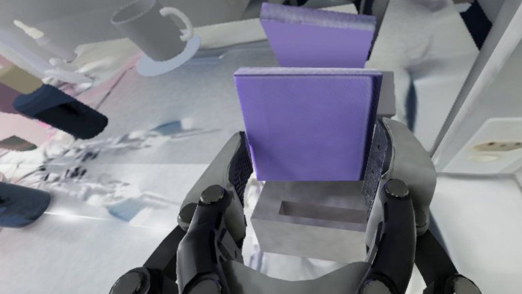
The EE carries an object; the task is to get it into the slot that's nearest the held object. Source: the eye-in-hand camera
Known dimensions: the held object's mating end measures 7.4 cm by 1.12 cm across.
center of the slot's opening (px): (327, 212)
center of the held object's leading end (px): (311, 176)
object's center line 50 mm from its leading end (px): (310, 117)
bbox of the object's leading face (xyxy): [258, 170, 363, 182]
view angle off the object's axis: 40°
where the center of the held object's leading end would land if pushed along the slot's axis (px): (312, 204)
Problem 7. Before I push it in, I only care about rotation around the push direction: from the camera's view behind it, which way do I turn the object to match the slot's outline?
Clockwise
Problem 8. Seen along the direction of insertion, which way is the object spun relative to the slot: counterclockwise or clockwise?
It's spun counterclockwise.
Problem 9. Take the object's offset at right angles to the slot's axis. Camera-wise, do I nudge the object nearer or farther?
nearer
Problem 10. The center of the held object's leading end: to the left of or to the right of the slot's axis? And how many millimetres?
left, 11.4 mm
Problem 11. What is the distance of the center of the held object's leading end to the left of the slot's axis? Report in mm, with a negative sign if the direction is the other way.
11.4
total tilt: 1°
